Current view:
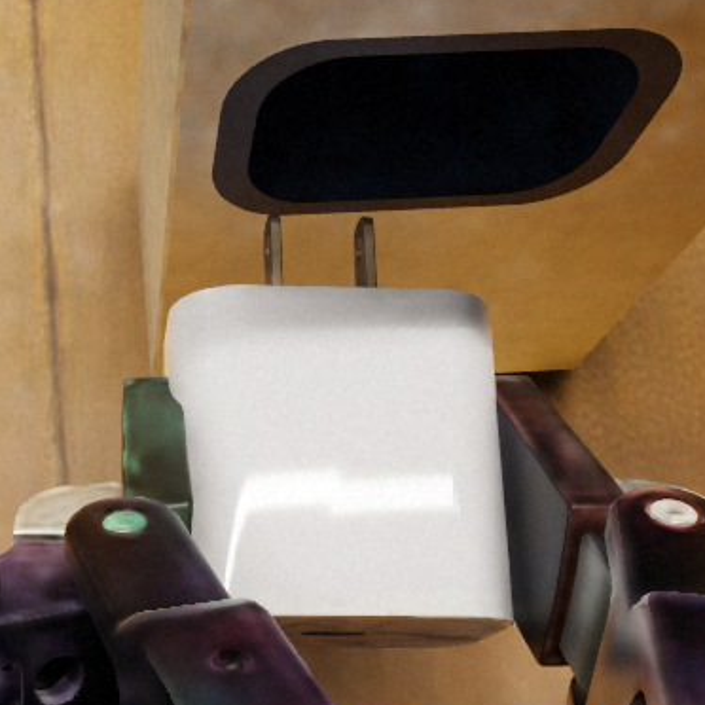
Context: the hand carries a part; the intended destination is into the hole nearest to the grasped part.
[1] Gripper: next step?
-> Swing the part's tail end 4 degrees to the right, pivoting on its leading end. Shift the part 17 mm to the right and 11 mm nearer to the camera. Then slide it straight in.
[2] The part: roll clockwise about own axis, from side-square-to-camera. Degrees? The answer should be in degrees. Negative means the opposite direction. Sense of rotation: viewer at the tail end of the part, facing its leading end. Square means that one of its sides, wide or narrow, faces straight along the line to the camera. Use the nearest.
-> 12
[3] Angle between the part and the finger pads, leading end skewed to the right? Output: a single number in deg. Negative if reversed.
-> 1
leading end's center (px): (317, 220)
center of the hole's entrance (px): (434, 132)
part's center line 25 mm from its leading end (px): (324, 391)
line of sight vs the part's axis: 62 degrees
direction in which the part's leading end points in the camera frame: [0.00, -0.97, 0.24]
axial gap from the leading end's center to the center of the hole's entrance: 3 mm
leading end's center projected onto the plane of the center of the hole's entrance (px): (314, 198)
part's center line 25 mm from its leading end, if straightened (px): (337, 389)
